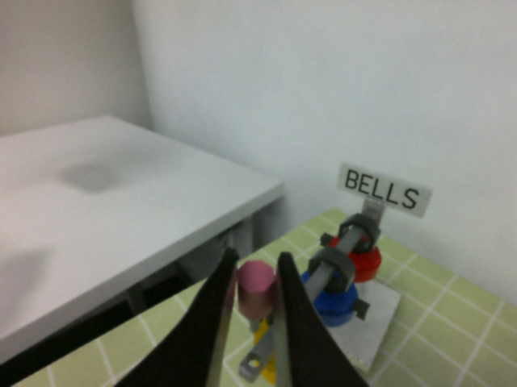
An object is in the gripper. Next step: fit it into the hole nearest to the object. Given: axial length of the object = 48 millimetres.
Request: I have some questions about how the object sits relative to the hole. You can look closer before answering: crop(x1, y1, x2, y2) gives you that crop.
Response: crop(200, 277, 310, 387)
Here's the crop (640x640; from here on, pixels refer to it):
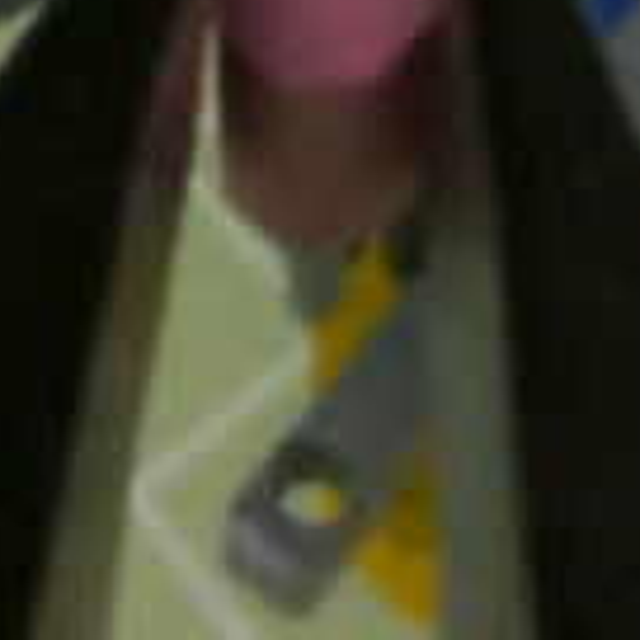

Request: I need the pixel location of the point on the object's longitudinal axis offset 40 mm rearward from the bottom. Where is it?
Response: [320, 52]

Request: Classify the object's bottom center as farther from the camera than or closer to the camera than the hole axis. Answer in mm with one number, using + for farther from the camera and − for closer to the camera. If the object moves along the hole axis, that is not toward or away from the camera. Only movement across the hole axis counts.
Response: 8.9

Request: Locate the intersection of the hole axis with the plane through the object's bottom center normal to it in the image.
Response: [315, 419]

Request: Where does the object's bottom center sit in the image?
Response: [314, 318]

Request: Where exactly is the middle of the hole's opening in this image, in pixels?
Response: [314, 480]

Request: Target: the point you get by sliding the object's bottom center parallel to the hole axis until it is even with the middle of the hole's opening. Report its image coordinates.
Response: [312, 379]

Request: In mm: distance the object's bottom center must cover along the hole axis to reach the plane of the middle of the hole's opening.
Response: 9.1 mm

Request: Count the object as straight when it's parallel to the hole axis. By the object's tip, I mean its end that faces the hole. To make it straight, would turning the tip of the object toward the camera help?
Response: Yes

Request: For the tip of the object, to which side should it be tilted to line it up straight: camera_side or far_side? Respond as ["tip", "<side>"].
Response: ["tip", "camera_side"]

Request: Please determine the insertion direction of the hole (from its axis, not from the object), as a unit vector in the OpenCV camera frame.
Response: [-0.02, 0.85, 0.53]
